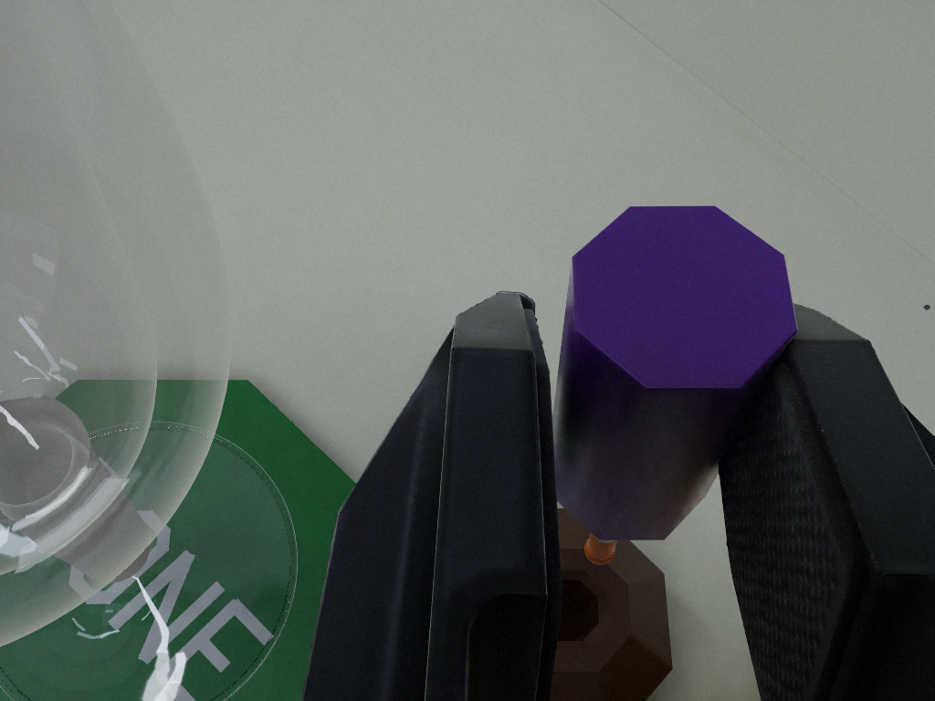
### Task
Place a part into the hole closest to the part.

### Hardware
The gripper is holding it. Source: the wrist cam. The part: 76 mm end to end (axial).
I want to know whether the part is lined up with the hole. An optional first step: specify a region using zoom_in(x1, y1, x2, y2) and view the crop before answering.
zoom_in(480, 390, 730, 640)
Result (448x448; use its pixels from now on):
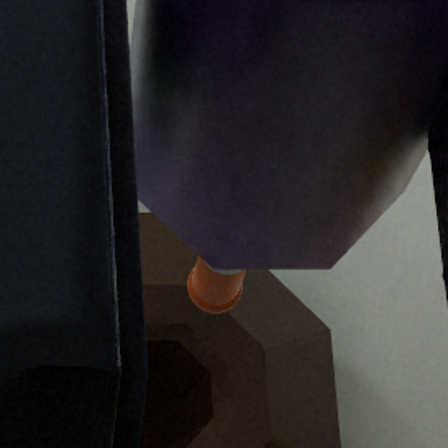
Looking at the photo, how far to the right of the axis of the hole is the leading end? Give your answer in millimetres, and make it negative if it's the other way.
-2
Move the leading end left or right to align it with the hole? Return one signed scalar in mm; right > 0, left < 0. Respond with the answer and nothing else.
2
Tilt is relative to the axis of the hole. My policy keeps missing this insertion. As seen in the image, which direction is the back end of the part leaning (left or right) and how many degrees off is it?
Left, 8 degrees
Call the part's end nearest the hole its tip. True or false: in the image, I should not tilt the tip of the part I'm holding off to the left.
False
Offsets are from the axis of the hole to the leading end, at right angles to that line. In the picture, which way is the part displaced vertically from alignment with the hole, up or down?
Up
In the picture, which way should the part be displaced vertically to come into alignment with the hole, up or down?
Down
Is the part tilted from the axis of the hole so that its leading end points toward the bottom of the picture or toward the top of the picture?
Down
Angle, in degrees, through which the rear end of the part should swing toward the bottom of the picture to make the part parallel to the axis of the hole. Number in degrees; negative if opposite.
4
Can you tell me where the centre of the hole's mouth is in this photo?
(162, 391)
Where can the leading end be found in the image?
(212, 293)
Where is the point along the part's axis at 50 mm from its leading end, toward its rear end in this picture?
(289, 54)
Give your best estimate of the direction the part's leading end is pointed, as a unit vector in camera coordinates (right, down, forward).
[0.03, 0.47, 0.88]
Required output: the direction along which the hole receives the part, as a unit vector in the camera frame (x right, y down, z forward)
[-0.10, 0.41, 0.90]
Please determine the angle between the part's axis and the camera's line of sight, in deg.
17°
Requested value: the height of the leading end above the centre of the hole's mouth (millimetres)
32 mm
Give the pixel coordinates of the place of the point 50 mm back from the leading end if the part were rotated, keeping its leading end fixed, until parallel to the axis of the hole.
(406, 107)
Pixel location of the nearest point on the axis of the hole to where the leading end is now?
(238, 328)
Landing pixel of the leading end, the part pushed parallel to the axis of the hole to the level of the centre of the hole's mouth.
(140, 362)
